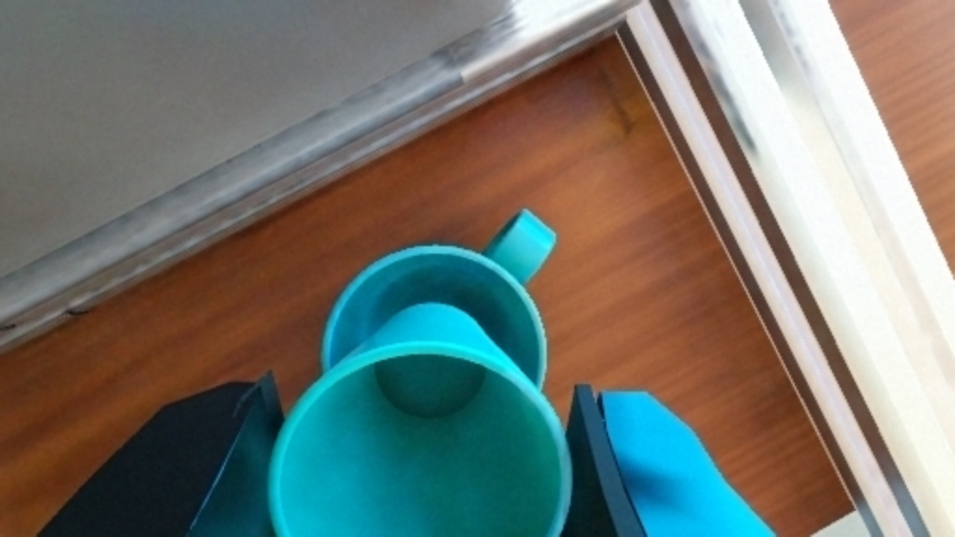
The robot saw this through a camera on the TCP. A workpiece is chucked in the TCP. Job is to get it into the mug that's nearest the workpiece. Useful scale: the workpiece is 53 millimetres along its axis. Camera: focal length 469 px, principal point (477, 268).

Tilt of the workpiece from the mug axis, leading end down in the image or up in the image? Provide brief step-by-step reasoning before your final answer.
Leading end at (431, 361)
50 mm back along its center line: (424, 477)
If it were straight, that would be at (421, 452)
The difference has a component of 26.2 px down in the image
At about 6.81 px/mm, that's 26.2 / 6.81 = 3.8 mm
Its rear end leans asin(3.8 / 50) = 4° that way, so its leading end points up in the image
Answer: Up
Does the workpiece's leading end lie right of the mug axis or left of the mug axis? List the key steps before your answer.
Leading end at (431, 361), mug at (435, 358)
Gap along the axis ≈ 4.6 mm
Pushed straight in, it lands at (431, 356)
Its miss has a component of 3.9 px left
Scale that way ≈ 3.89 px/mm
Offset = 3.9 / 3.89 = 1.0 mm
Answer: Left
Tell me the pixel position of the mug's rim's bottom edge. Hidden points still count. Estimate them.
(436, 461)
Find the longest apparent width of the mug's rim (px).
212
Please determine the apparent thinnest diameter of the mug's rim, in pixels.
206
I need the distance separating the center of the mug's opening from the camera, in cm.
12.4 cm
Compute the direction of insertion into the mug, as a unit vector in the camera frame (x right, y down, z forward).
[-0.07, -0.06, 1.00]
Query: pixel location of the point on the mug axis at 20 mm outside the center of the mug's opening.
(434, 382)
